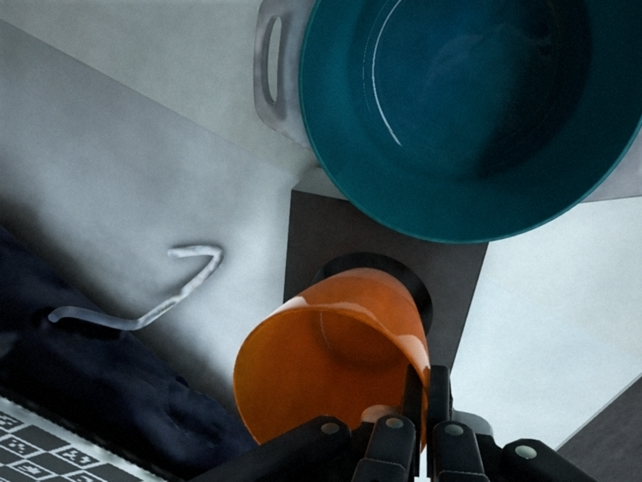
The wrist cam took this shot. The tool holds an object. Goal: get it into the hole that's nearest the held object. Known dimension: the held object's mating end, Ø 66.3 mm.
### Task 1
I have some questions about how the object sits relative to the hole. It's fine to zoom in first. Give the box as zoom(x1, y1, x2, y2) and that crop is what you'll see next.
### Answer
zoom(220, 182, 520, 482)
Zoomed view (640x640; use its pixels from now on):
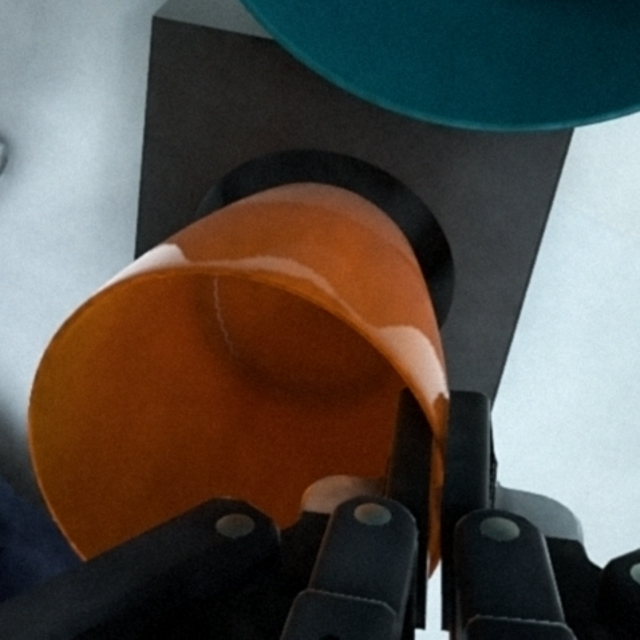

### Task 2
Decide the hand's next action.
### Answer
Tilt the object's tail end 3° to the right and 7° away from the viewer, pivoting on its leading end. Then guide it straight in.
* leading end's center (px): (315,279)
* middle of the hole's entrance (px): (317,270)
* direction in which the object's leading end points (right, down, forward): [0.29, -0.28, 0.91]
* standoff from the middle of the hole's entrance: 4 mm
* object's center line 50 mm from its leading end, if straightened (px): (271,415)
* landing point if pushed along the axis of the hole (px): (318,270)
